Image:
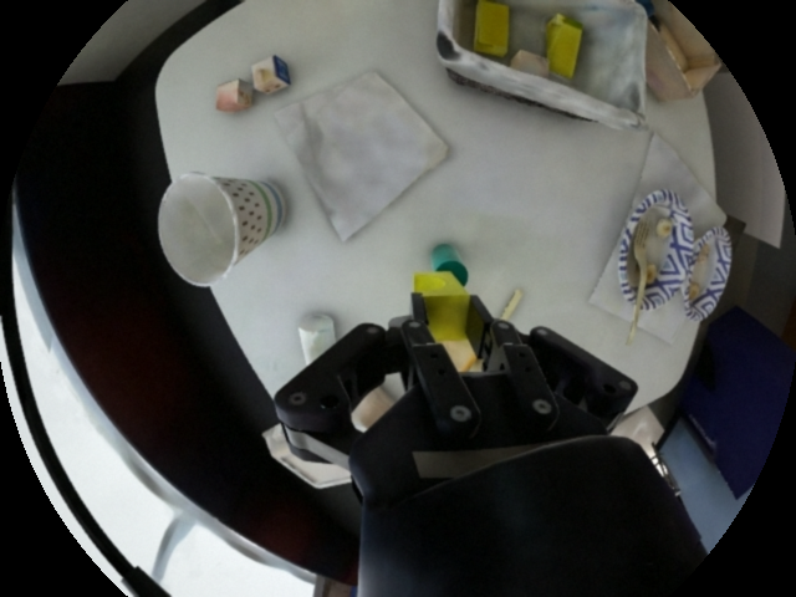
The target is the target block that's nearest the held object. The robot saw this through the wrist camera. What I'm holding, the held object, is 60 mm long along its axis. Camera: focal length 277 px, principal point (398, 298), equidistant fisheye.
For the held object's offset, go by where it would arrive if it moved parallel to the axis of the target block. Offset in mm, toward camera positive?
-1.8 mm

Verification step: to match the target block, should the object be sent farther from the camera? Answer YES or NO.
NO

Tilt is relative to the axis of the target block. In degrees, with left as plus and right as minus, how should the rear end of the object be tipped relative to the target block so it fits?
+5°

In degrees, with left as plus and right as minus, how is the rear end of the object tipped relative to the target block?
-5°

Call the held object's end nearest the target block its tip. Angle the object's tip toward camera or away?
toward

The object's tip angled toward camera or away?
away

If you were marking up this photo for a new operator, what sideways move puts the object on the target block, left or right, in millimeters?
Right, 17.5 mm

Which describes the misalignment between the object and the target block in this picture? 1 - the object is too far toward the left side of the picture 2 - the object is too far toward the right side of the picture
1

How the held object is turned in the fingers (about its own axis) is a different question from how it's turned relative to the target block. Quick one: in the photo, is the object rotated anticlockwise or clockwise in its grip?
It's rotated anticlockwise in its grip.

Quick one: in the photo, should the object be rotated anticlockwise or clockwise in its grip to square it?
It should be rotated clockwise in its grip.

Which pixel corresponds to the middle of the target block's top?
(451, 277)

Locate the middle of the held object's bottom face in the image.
(432, 289)

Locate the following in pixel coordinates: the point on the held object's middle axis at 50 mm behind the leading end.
(441, 313)

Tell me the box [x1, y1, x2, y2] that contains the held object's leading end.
[413, 271, 450, 307]

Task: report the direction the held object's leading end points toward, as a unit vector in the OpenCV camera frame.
[-0.01, -0.32, 0.95]

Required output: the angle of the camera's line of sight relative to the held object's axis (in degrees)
18 degrees

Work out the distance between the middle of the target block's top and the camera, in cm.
22.8 cm

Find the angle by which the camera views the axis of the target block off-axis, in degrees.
22 degrees

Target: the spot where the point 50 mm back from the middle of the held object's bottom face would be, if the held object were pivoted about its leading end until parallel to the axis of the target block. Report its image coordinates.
(436, 320)

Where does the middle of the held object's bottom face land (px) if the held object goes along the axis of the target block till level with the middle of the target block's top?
(431, 284)
